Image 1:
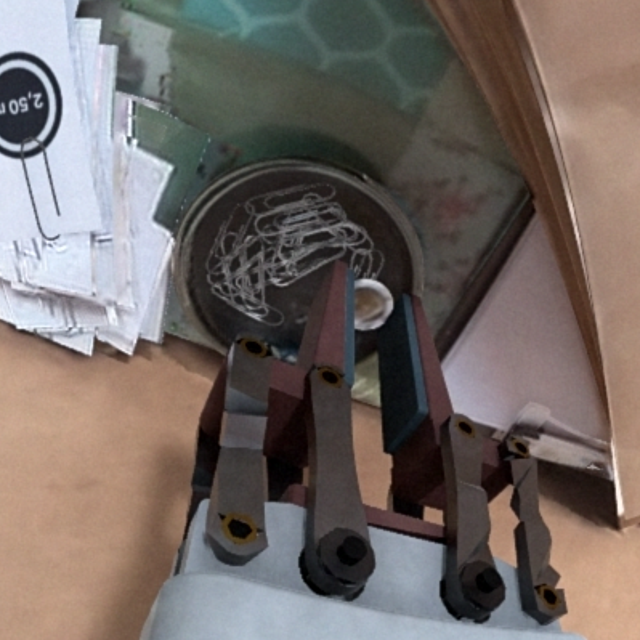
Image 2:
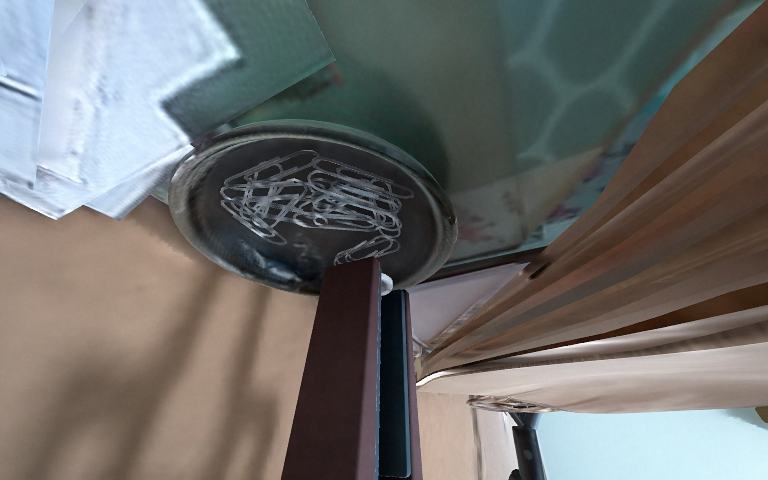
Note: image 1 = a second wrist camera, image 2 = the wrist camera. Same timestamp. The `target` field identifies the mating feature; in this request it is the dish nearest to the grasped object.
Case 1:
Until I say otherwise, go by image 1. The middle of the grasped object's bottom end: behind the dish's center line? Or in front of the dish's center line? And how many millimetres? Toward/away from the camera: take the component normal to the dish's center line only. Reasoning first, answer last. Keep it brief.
Image 1: leading end at [364, 303], dish at [296, 281]
Image 2: leading end at [368, 282], dish at [323, 247]
Let g be the gap along the axis, d the offset away from image 1's camera, and s the offset to the right in image 1
s ≈ 24.7 mm
In image 1 it looks 3.3 mm out along the axis: 0.51 g + 0.85 d - 0.11 s = 3.3
In image 2 it looks 11.2 mm out along the axis: 0.85 g + 0.47 d + 0.24 s = 11.2
Solving: g = 3.4 mm, d = 5.0 mm
Final answer: Behind, 5.0 mm
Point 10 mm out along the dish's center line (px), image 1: [293, 296]
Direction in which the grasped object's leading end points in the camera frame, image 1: [-0.02, -0.56, 0.83]
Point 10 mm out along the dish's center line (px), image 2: [319, 273]
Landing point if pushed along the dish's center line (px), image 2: [368, 275]
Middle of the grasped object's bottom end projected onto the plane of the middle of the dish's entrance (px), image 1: [364, 298]

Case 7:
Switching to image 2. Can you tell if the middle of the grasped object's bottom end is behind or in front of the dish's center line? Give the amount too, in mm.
Behind, 17.9 mm

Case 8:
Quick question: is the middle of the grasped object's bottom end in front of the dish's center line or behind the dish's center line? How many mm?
Behind, 17.9 mm
